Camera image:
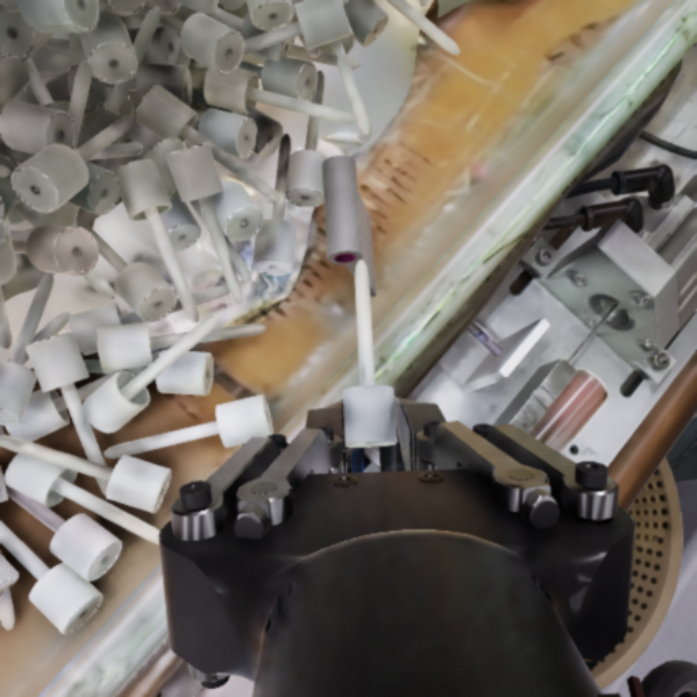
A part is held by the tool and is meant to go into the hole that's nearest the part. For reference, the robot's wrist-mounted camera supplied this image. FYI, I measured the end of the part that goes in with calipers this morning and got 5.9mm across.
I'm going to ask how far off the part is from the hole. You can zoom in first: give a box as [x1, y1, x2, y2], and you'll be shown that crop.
[300, 220, 440, 360]
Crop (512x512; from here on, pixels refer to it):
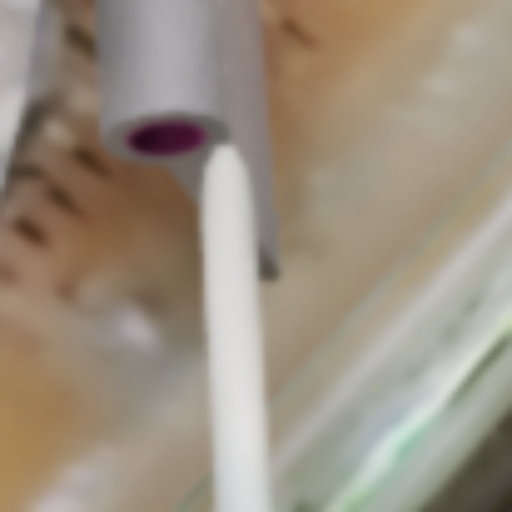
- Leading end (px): [224, 146]
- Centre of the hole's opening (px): [166, 139]
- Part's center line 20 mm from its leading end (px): [233, 320]
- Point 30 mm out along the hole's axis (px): [183, 396]
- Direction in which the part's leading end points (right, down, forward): [-0.05, -0.97, 0.24]
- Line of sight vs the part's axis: 68°
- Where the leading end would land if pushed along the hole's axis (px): [222, 123]
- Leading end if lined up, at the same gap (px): [168, 161]
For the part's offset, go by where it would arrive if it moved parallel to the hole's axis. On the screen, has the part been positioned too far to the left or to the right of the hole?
It has been positioned too far to the right.
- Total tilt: 2°
